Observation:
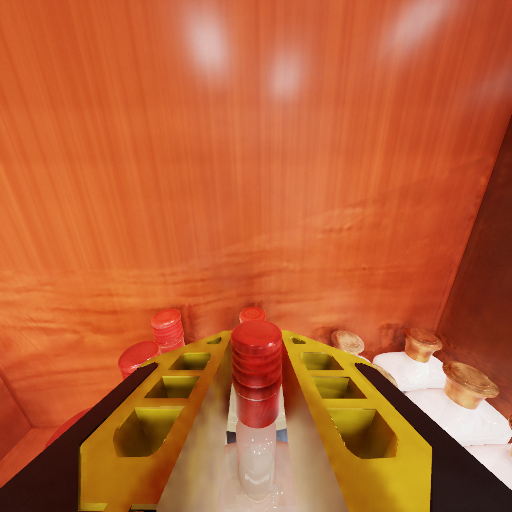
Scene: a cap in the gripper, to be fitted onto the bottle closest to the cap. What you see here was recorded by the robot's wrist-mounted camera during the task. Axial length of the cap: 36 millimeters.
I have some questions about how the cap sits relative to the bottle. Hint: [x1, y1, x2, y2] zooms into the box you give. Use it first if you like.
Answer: [120, 280, 340, 500]
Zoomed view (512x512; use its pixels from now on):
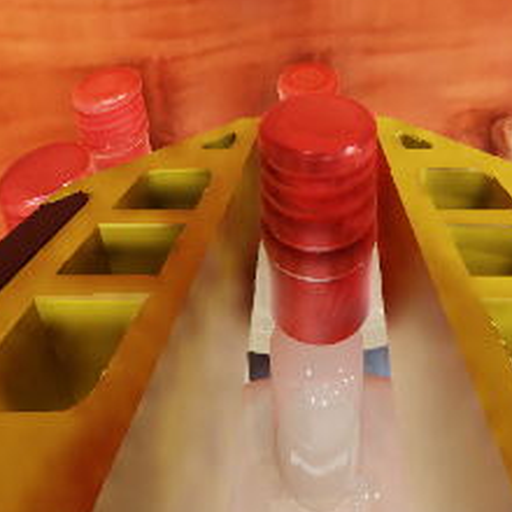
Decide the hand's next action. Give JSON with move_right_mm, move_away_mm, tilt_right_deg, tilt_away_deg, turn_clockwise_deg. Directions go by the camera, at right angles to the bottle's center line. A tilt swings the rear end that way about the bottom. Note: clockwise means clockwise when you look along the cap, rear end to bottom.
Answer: {"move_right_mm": -0.9, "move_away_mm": -3.7, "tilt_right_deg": -1, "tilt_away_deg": -11, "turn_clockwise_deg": 0}
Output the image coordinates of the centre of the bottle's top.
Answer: [316, 345]
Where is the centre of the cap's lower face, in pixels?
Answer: [319, 292]
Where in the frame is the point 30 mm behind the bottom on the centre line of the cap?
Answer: [317, 150]
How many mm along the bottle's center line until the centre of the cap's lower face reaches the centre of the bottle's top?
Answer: 9.1 mm
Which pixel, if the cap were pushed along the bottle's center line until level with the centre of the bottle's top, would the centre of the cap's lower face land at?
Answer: [320, 323]
